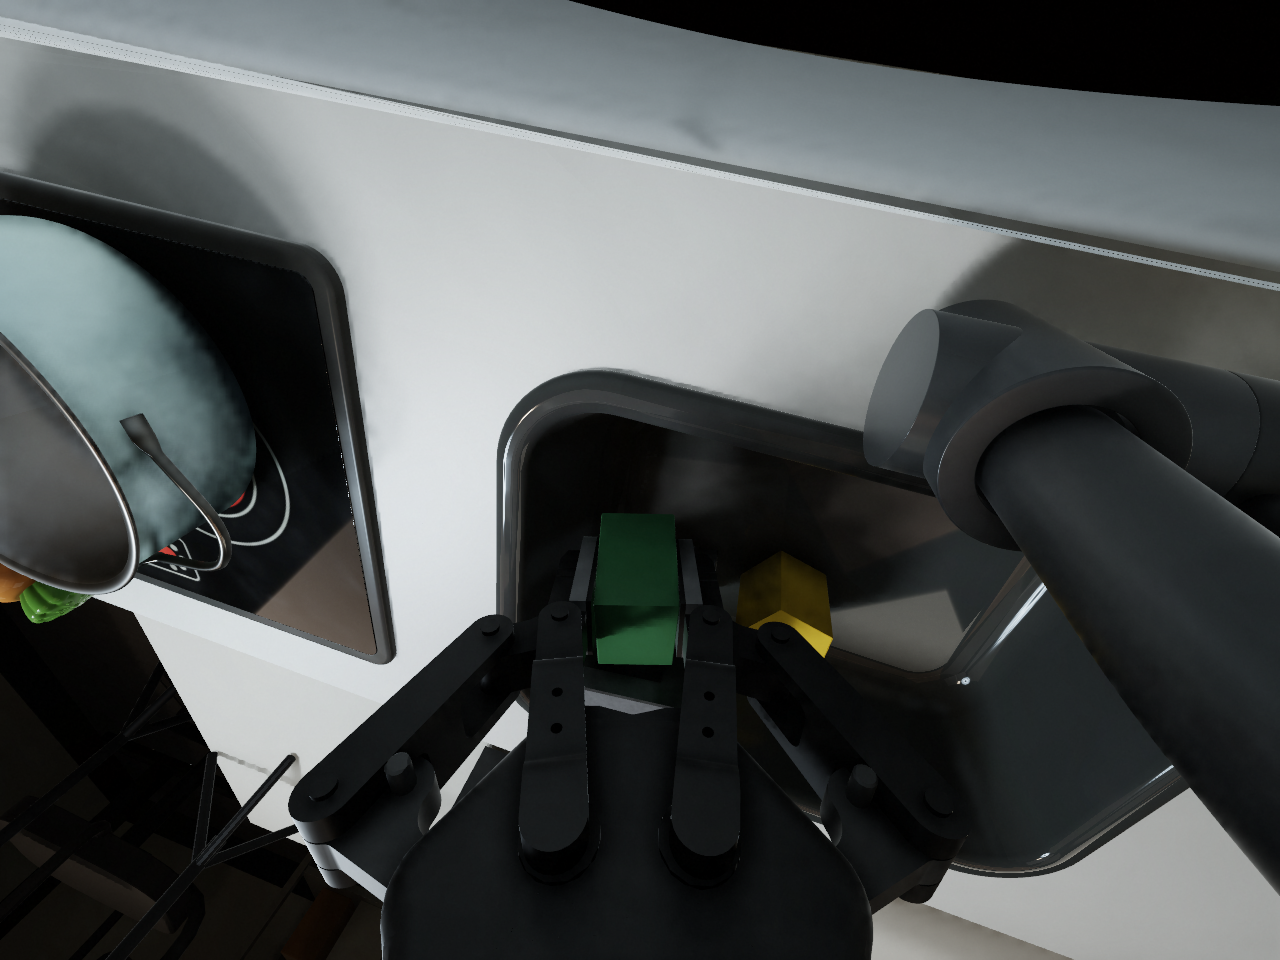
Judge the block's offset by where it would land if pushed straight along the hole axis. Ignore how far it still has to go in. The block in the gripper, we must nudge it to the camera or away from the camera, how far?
Away from the camera, 1.9 mm.
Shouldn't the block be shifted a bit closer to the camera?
No
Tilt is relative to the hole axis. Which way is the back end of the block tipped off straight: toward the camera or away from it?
The back end is tipped toward the camera.
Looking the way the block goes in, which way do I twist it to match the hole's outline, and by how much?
Clockwise, 13°
